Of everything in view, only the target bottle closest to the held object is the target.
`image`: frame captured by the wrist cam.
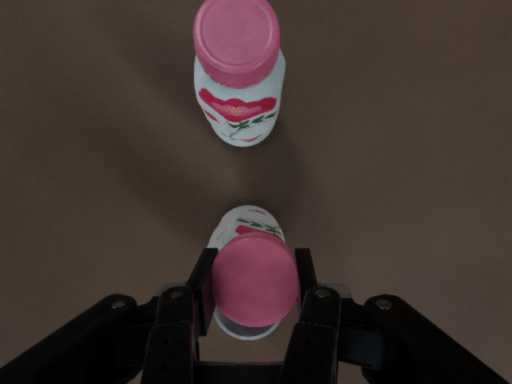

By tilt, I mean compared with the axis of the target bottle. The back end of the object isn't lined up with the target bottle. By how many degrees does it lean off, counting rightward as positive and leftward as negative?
-5°
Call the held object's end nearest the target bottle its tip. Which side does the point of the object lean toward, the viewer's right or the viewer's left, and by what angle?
The viewer's right, 5°
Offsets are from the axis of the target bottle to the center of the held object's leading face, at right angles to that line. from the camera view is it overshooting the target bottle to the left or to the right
to the right
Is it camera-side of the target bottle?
Yes.
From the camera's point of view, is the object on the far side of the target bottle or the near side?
The near side
